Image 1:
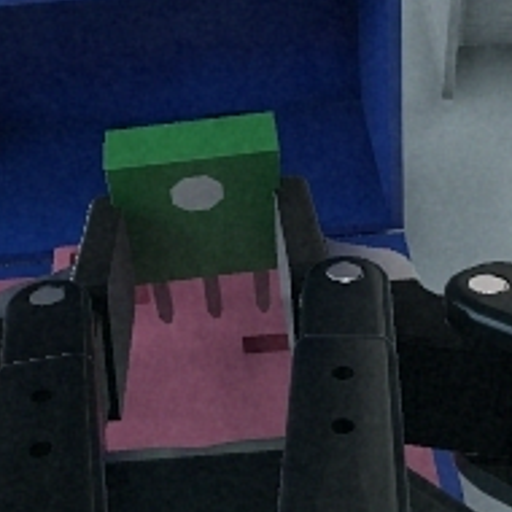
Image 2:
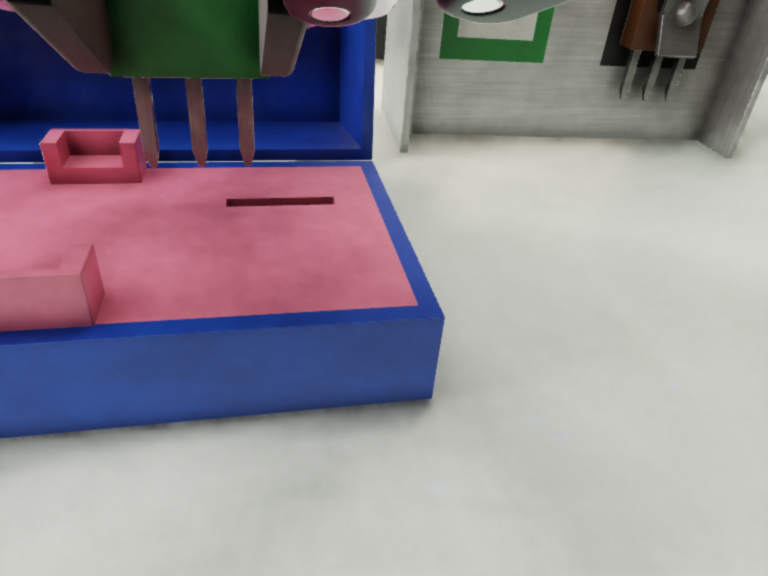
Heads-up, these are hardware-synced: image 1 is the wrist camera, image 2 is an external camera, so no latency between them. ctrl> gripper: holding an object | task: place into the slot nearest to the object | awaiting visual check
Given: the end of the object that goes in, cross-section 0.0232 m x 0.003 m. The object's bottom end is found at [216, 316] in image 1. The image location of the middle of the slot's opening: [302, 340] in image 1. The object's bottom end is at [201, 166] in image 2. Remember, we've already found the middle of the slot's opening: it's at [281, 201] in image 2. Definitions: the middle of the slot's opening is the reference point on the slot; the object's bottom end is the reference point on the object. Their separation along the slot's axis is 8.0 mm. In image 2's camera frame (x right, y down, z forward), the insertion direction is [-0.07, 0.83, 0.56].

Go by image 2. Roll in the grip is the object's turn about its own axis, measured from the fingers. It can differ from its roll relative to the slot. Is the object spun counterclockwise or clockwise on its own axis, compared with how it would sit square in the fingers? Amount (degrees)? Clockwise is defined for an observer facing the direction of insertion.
counterclockwise, 2°
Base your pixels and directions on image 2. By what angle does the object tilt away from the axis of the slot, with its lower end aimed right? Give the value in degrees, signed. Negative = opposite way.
0
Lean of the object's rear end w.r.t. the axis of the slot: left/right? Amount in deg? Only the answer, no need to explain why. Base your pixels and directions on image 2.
0°
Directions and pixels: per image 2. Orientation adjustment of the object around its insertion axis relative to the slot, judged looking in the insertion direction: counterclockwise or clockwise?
clockwise
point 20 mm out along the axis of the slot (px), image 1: [298, 285]
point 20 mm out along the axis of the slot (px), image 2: [279, 116]
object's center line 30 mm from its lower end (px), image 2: [187, 19]
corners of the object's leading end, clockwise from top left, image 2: [150, 165], [251, 163], [252, 166], [149, 168]
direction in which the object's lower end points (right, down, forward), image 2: [-0.08, 0.83, 0.55]
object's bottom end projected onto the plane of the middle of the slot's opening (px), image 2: [205, 199]
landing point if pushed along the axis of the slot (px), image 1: [219, 337]
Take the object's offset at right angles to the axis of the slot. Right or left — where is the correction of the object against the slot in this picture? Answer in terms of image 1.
Right
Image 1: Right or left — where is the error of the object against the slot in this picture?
Left
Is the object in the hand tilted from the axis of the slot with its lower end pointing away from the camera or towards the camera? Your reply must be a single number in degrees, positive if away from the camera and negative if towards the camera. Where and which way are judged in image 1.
-1
